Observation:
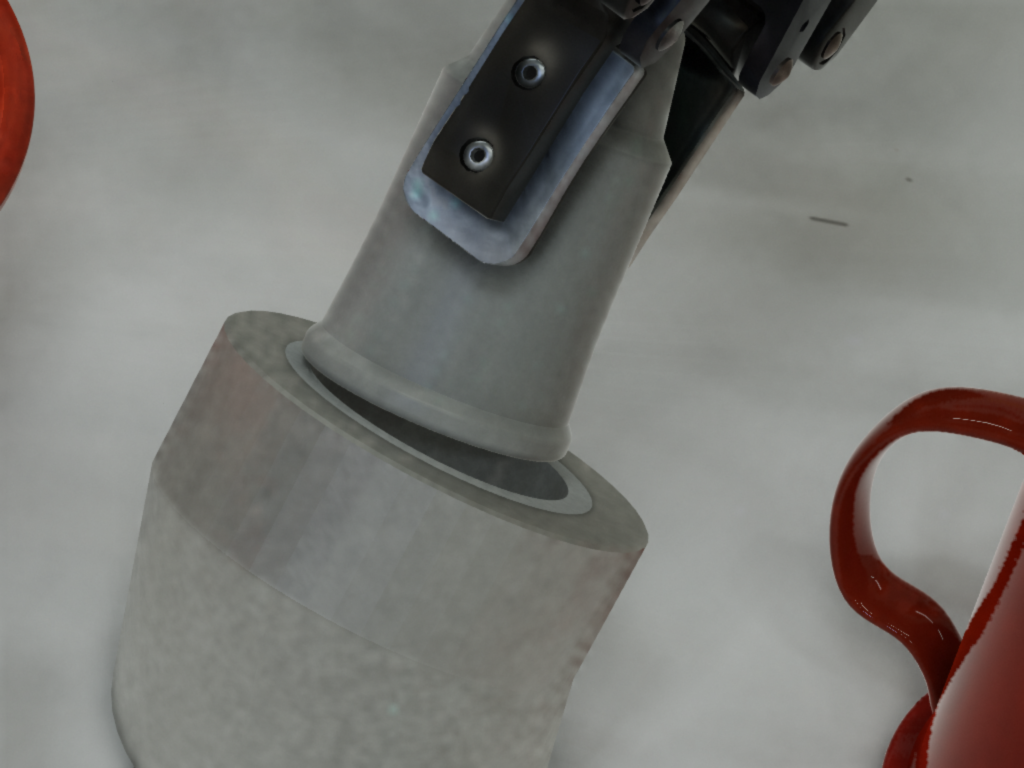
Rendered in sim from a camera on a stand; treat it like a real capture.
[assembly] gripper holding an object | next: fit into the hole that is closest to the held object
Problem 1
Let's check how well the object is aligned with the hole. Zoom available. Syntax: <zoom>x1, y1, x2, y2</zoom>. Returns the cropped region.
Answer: <zoom>200, 130, 700, 630</zoom>
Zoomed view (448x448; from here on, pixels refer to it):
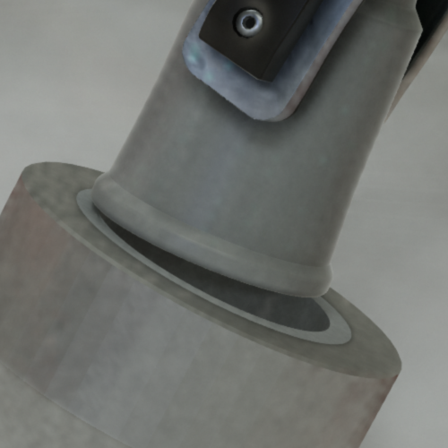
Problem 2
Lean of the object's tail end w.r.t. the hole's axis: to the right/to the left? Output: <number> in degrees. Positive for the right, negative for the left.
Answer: -4.7
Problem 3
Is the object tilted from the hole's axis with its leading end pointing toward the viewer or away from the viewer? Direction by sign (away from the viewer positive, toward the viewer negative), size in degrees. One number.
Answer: -1.8
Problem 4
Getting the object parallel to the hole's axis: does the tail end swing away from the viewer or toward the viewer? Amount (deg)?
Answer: Toward, 1.8 degrees
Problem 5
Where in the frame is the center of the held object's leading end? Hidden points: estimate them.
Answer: (206, 247)
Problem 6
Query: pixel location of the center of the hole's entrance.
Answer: (214, 265)
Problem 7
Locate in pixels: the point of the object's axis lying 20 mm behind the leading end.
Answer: (251, 144)
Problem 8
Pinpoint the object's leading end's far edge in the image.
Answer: (217, 227)
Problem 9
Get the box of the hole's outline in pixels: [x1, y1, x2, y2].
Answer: [98, 200, 329, 331]
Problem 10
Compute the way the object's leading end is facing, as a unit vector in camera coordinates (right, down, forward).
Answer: [-0.39, 0.91, 0.16]
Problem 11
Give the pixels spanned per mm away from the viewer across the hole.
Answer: 1.2
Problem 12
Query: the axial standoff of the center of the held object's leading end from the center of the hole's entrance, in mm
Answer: 2 mm
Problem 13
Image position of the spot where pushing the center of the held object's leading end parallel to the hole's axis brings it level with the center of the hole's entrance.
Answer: (201, 258)
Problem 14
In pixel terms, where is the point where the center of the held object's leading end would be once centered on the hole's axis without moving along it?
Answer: (220, 254)
